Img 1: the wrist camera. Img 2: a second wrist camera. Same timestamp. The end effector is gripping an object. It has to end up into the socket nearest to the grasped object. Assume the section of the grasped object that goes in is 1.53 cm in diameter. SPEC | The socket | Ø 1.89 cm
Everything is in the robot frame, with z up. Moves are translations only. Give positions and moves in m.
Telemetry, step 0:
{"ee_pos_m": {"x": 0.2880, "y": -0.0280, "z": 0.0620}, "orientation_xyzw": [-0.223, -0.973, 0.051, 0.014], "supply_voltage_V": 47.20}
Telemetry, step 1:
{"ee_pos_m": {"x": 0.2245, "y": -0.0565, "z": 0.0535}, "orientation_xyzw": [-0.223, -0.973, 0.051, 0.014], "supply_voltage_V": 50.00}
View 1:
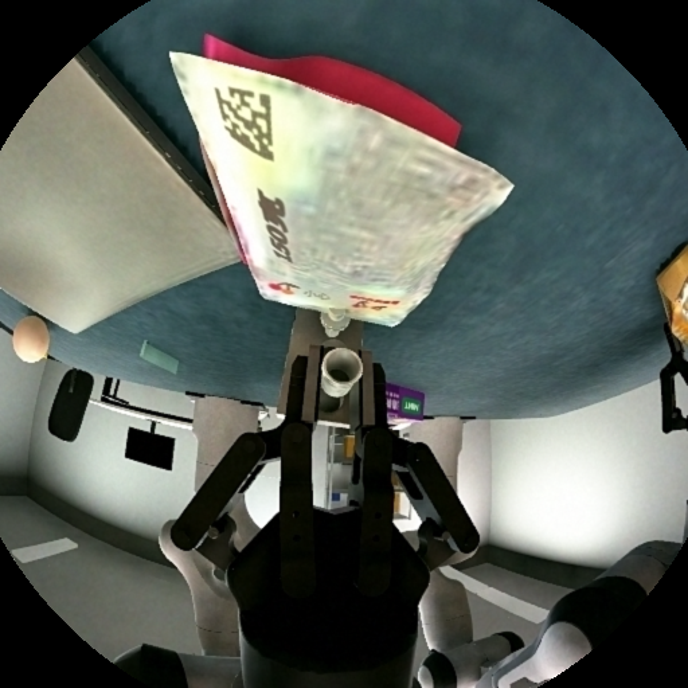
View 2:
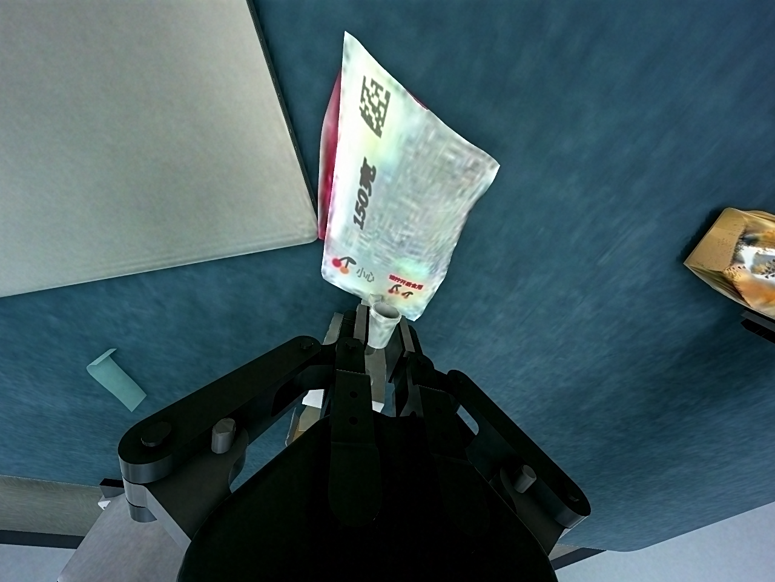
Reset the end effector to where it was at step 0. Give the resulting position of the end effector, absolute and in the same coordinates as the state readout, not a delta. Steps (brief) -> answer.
Now at {"x": 0.2245, "y": -0.0565, "z": 0.0535}
Move by {"x": 0.0635, "y": 0.0285, "z": 0.0085}
x: 0.2245 + 0.0635 = 0.2880
y: -0.0565 + 0.0285 = -0.0280
z: 0.0535 + 0.0085 = 0.0620
=> {"x": 0.2880, "y": -0.0280, "z": 0.0620}
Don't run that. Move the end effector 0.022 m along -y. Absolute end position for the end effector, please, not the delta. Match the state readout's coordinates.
{"x": 0.2245, "y": -0.0785, "z": 0.0535}
